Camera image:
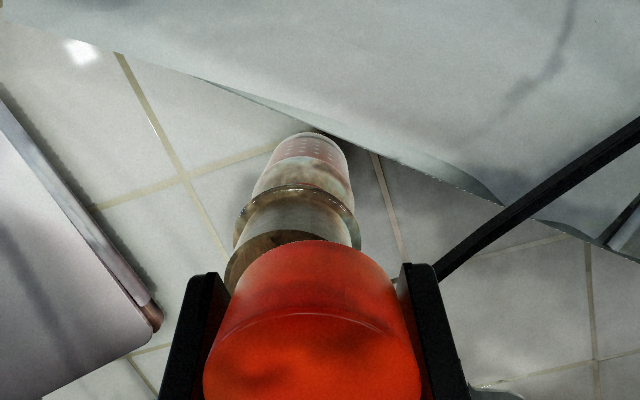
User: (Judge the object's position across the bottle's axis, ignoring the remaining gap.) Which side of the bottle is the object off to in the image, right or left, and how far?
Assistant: Right, 7.4 mm
